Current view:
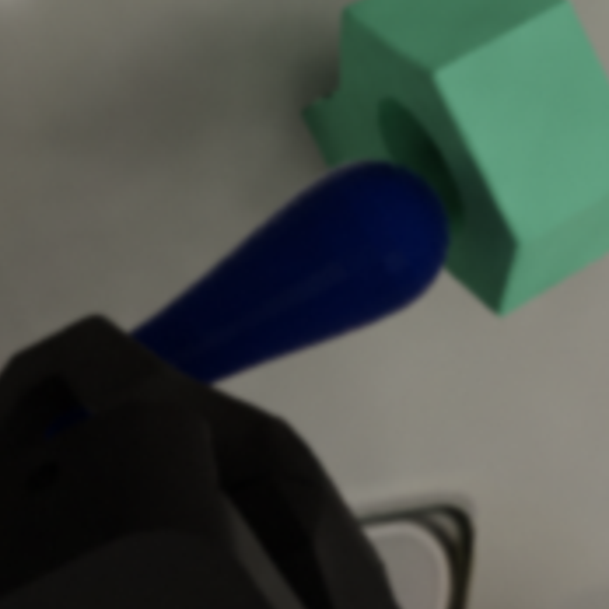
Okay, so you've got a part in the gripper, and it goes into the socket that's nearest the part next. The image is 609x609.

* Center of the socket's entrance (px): (420, 166)
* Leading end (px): (438, 196)
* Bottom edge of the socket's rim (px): (459, 234)
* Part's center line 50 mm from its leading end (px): (123, 385)
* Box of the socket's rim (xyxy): [377, 97, 465, 234]
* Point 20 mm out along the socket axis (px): (302, 232)
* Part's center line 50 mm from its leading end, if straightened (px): (115, 382)
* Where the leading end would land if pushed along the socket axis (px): (458, 184)
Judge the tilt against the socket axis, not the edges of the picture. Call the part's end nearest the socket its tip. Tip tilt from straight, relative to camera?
13° toward the camera.
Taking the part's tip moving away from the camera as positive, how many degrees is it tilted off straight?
-13°
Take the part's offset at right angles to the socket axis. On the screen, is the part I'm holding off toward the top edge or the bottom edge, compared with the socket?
bottom
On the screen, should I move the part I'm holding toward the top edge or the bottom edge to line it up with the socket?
top
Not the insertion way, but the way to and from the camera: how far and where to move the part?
11 mm farther from the camera
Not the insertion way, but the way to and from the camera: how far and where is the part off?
11 mm too close to the camera
